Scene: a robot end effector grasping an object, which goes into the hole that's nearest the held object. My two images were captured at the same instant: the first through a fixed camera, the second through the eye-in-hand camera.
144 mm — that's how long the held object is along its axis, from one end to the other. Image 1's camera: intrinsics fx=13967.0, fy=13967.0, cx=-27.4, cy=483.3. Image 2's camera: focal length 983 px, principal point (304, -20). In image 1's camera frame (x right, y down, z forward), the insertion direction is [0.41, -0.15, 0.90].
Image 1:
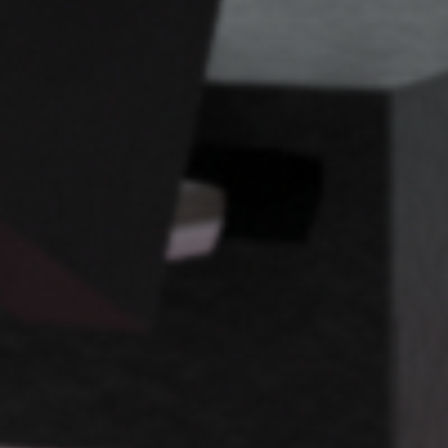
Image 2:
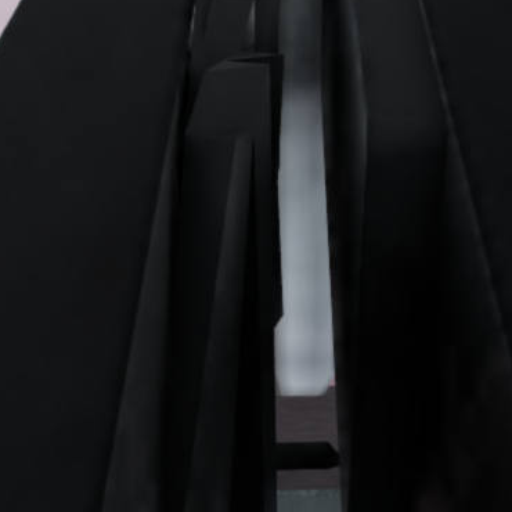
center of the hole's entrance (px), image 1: (237, 192)
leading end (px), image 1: (175, 212)
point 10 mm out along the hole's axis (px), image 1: (158, 218)
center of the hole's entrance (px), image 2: (289, 455)
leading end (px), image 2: (295, 386)
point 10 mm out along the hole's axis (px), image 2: (288, 349)
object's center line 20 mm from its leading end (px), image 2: (296, 175)
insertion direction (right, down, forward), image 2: [0.01, 1.00, 0.05]
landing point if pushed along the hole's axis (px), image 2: (296, 454)
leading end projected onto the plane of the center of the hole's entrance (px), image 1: (225, 196)
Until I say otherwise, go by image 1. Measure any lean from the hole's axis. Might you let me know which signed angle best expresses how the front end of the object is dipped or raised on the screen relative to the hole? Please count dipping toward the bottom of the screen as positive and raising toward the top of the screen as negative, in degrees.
+3.3°
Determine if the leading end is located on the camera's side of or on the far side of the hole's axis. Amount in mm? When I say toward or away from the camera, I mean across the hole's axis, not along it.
0.7 mm to the far side
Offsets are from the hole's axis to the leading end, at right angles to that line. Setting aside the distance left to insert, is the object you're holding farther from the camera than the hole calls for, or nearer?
Farther
